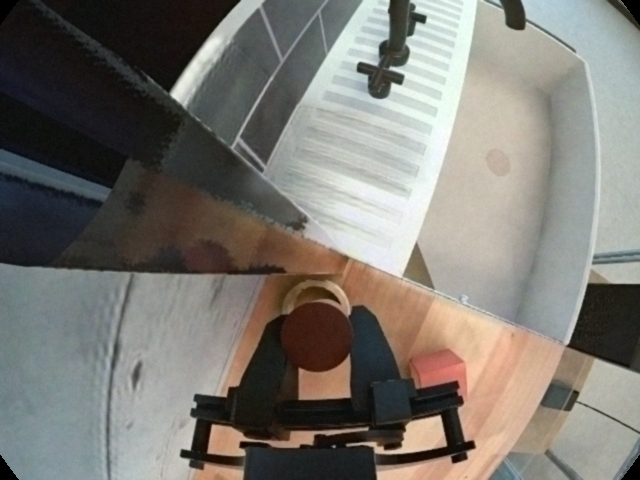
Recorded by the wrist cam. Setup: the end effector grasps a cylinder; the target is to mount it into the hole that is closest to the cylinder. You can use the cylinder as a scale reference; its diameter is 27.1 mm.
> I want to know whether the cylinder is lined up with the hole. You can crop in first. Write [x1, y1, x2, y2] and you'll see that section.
[260, 260, 400, 400]
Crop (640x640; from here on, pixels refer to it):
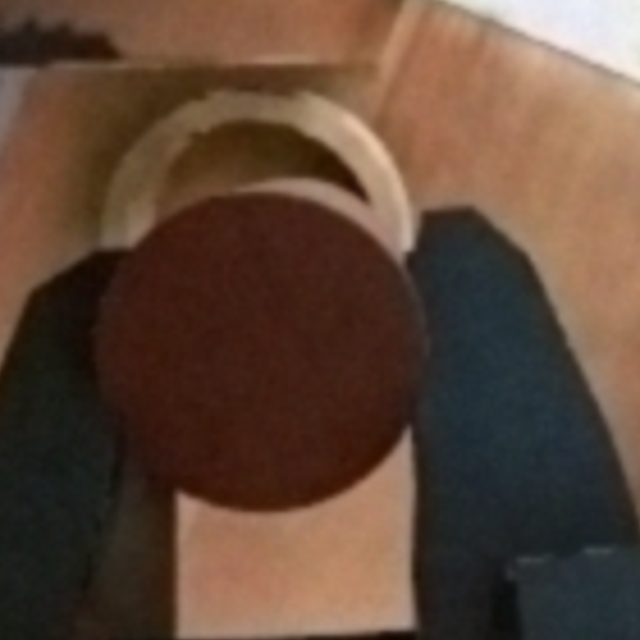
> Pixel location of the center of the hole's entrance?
[250, 245]
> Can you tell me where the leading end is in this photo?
[294, 288]
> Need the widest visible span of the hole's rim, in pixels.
252
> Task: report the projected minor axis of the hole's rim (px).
242
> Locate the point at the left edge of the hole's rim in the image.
[126, 241]
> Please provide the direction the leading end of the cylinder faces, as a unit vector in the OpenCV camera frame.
[0.07, 0.20, 0.98]
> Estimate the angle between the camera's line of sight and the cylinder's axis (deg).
7
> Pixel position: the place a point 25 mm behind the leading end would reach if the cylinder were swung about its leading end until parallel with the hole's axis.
[265, 337]
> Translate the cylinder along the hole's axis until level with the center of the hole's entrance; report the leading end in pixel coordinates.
[302, 273]
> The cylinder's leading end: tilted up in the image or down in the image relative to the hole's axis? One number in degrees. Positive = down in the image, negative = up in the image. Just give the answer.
+6
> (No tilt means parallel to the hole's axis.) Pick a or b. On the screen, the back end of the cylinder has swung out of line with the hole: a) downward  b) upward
b
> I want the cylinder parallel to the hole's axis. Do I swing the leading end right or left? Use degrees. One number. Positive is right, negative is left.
+3
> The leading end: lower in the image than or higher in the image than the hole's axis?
Lower
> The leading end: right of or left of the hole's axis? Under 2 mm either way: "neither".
Right
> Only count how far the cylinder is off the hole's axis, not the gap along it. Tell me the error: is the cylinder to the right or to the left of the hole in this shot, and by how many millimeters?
To the right, 6.9 millimeters
